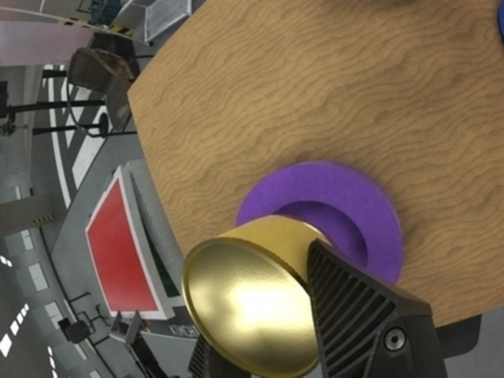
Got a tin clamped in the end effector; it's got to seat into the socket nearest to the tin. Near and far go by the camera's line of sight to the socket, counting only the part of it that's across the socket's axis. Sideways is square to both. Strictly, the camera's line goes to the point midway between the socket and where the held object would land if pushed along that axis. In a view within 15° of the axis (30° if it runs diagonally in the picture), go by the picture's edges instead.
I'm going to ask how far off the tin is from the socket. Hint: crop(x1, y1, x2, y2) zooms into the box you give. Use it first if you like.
crop(180, 120, 410, 350)
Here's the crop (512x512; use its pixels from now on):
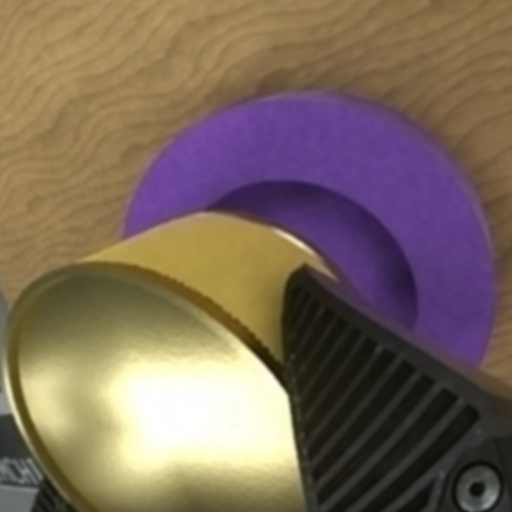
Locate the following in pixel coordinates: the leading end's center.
[232, 356]
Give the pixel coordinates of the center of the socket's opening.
[288, 305]
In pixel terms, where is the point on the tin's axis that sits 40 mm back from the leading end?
[132, 447]
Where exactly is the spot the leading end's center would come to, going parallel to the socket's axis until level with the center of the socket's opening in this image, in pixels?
[279, 296]
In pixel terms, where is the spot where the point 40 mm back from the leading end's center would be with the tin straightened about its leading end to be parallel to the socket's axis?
[143, 458]
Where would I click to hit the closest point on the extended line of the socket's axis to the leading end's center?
[243, 366]
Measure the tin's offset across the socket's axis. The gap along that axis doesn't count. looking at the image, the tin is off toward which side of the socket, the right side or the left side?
the left side
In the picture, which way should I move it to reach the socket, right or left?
right
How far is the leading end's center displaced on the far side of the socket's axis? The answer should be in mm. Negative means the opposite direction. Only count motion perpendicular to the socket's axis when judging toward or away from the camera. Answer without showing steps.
-1
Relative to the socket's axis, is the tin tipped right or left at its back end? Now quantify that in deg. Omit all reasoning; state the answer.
left, 4°
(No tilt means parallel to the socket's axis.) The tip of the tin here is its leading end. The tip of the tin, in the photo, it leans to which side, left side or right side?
right
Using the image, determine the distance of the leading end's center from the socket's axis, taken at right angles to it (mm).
4 mm
